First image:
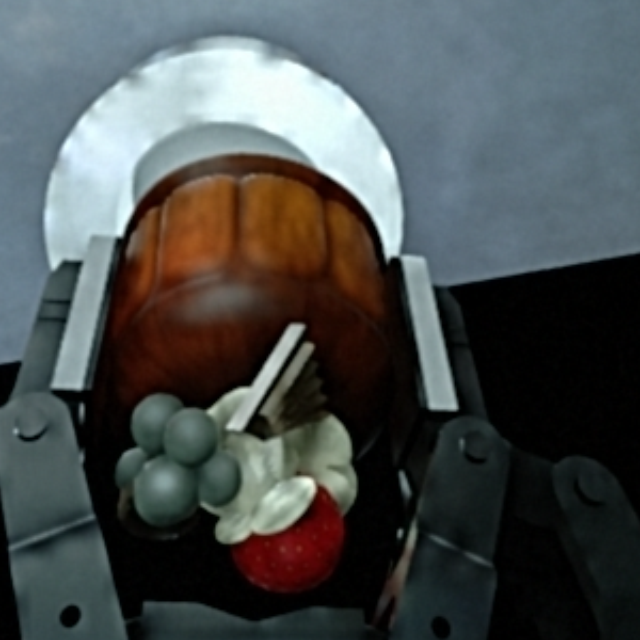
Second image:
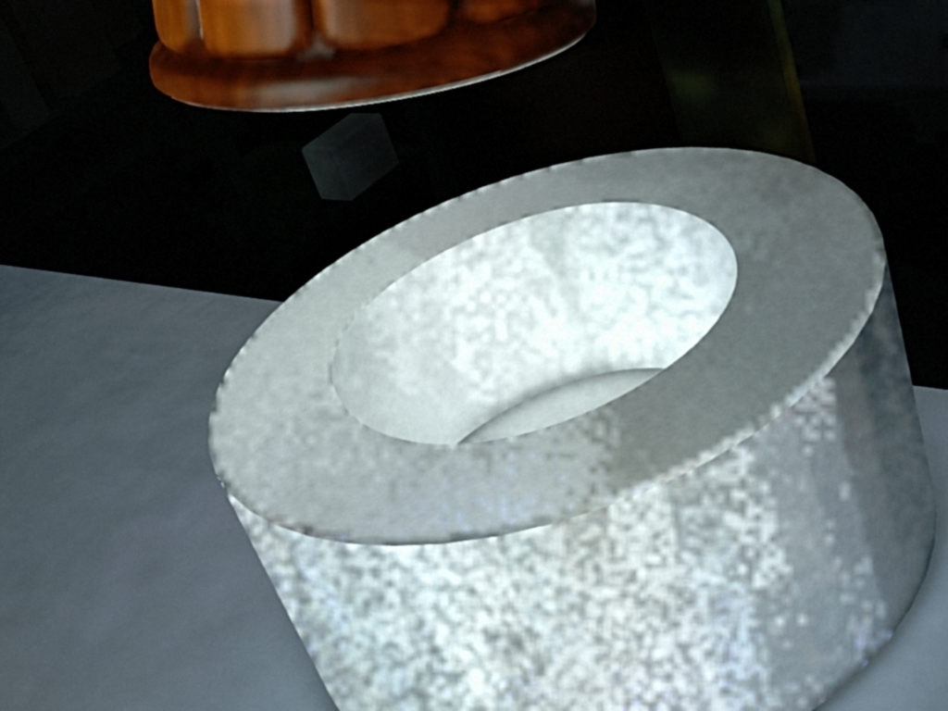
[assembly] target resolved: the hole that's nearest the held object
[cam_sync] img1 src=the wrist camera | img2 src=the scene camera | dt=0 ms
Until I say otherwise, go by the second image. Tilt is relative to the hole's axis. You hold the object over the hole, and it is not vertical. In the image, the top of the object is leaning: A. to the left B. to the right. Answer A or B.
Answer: B
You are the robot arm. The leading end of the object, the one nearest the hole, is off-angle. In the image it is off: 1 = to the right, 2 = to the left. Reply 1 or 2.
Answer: 2
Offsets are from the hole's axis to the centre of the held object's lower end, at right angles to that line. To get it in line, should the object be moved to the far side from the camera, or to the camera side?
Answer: To the camera side, 2 mm.
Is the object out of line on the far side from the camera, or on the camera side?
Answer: On the far side from the camera, 2 mm.
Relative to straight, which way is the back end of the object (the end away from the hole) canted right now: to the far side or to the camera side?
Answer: Far side
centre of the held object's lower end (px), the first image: [251, 269]
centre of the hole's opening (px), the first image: [226, 228]
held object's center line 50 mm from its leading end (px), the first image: [244, 431]
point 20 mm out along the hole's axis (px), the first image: [225, 252]
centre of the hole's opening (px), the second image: [529, 310]
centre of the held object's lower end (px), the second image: [376, 51]
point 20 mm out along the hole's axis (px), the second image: [489, 198]
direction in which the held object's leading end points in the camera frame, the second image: [0.12, 0.90, 0.42]
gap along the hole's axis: 46 mm
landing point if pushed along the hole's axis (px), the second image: [477, 322]
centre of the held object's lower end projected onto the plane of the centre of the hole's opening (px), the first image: [247, 210]
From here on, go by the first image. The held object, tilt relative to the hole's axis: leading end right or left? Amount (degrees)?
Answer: right, 3°
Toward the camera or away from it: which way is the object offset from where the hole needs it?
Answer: Toward
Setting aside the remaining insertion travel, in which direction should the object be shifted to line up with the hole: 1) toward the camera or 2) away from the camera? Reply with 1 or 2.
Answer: 2
